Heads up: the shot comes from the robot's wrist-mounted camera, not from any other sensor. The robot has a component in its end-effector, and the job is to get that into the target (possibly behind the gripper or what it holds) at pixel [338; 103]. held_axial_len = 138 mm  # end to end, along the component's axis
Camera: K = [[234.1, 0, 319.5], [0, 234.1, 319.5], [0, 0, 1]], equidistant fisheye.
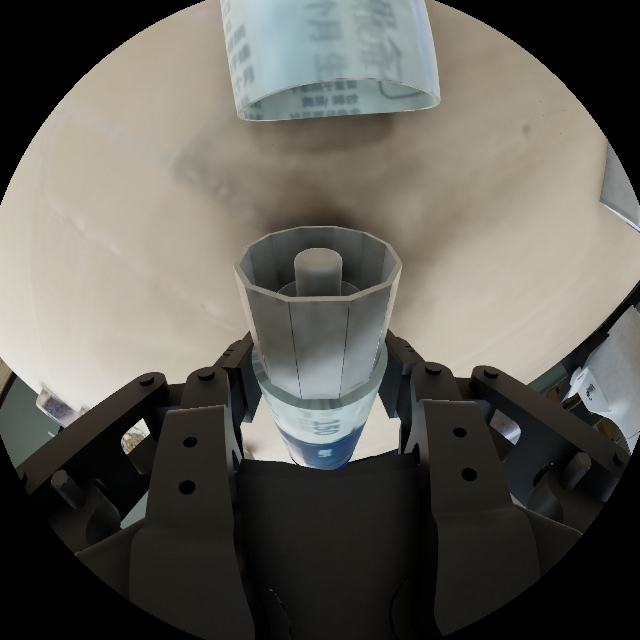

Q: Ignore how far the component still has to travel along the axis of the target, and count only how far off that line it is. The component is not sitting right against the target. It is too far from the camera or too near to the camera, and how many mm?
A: Too near to the camera, by 9.7 mm.
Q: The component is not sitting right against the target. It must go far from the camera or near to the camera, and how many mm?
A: Far from the camera, by 9.7 mm.
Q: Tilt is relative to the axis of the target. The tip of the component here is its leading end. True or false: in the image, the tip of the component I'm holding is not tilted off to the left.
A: True
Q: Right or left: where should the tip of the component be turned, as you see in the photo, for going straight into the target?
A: left
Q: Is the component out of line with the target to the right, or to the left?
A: left
